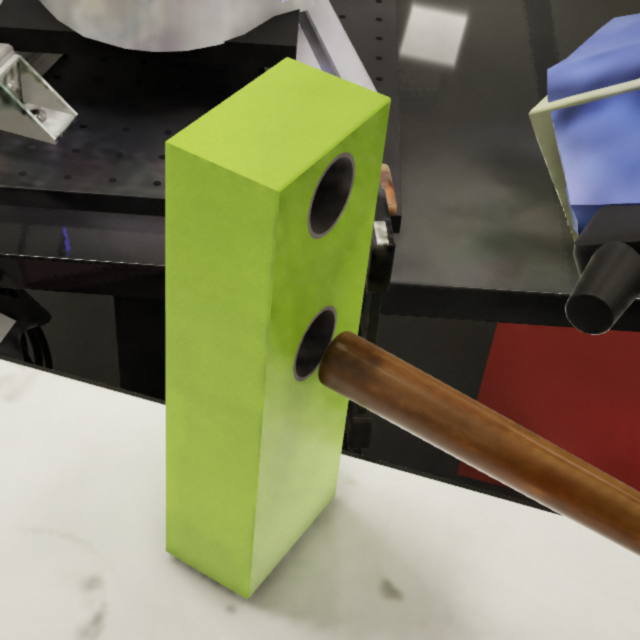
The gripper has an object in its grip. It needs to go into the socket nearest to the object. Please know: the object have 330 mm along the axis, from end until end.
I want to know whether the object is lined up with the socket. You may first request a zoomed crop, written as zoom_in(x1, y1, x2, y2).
zoom_in(230, 230, 510, 510)
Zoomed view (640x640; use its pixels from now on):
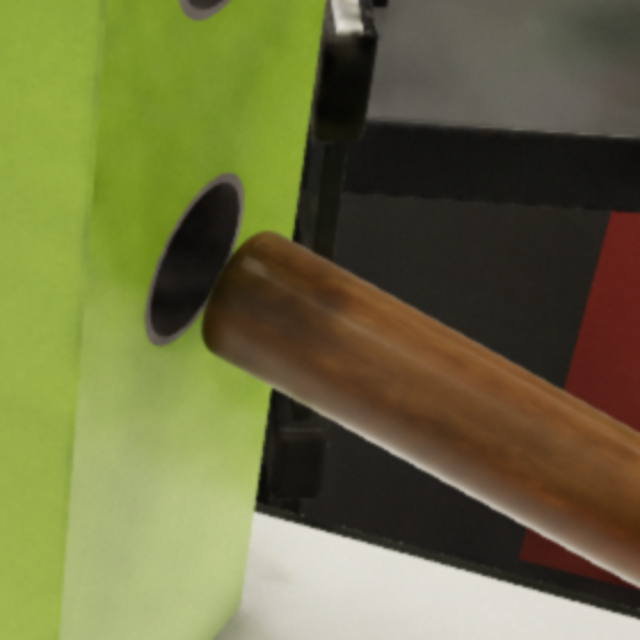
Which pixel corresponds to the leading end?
(227, 283)
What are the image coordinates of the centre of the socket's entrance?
(195, 260)
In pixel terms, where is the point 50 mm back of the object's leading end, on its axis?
(595, 488)
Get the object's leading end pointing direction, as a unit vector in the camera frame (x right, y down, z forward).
[-0.83, -0.46, 0.31]
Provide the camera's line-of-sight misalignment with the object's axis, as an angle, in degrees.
73 degrees
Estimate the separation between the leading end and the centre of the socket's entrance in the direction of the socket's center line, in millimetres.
5 mm
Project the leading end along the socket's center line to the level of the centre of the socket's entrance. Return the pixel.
(191, 266)
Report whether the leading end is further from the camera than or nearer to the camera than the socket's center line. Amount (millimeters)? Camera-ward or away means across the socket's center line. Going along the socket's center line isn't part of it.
0 mm
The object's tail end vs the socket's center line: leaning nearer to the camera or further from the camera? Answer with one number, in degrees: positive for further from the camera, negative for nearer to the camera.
2
